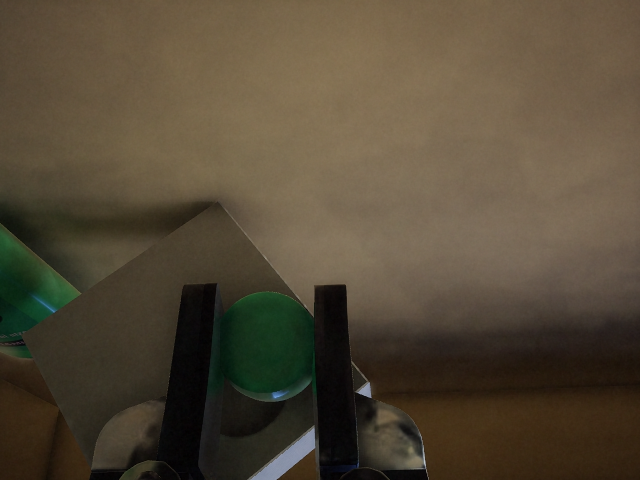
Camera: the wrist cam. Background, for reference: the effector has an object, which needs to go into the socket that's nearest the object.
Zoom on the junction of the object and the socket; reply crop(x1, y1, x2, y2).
crop(140, 220, 400, 480)
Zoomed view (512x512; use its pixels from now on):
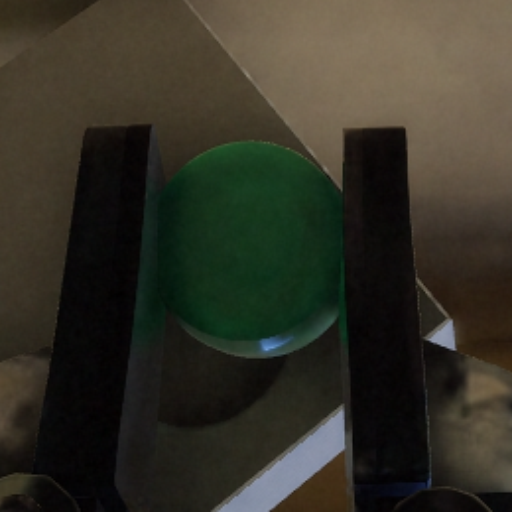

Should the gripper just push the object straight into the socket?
No. Swing the object's rear end 5 degrees to the left and 7 degrees toward the top of the picture, pivoting on its leading end. Shift the object 10 mm to the left and 5 mm toward the bottom of the picture. Then guide it straight in.
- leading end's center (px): [259, 259]
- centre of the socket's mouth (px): [198, 329]
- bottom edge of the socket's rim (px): [192, 427]
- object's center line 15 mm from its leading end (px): [245, 235]
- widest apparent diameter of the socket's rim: 195 px
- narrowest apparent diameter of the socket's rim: 177 px
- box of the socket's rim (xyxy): [106, 238, 291, 427]
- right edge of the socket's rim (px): [292, 326]
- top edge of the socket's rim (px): [204, 238]
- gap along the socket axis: 12 mm
